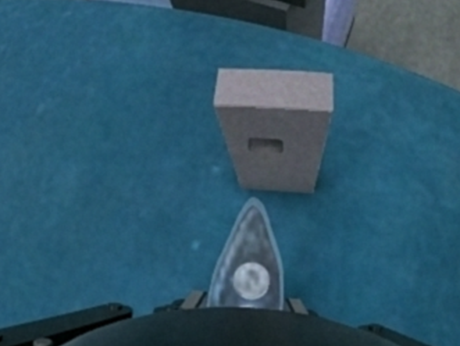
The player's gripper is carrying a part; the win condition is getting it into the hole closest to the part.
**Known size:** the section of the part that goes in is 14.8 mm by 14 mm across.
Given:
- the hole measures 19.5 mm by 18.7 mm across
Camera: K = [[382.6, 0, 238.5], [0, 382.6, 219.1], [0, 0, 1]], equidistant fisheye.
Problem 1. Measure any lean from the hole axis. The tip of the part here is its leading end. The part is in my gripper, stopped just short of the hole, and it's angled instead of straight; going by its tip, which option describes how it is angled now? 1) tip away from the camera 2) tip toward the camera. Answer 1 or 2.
1
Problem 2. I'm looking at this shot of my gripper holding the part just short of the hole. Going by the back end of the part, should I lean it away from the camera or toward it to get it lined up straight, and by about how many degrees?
Away from the camera, 15°
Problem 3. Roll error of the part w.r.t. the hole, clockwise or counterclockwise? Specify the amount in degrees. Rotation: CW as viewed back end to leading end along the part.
Clockwise, 6°
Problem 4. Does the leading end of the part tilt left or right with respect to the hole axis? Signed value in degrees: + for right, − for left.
-1
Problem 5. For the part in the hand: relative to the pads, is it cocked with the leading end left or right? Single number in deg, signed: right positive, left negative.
0
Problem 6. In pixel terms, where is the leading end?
[253, 201]
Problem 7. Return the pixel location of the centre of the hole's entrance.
[265, 145]
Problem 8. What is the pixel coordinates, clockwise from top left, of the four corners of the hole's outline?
[245, 137], [283, 139], [283, 153], [248, 151]
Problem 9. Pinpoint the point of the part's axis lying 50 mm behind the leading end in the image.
[245, 294]
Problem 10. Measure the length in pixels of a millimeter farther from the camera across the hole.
0.8
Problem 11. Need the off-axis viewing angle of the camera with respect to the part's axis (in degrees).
59°
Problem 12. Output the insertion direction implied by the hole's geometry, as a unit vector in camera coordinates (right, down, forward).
[0.10, -0.97, 0.22]
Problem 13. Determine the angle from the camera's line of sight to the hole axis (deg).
66°
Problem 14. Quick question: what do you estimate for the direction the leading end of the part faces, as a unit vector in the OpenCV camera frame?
[0.09, -0.88, 0.47]
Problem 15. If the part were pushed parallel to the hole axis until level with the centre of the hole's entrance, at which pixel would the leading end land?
[258, 146]
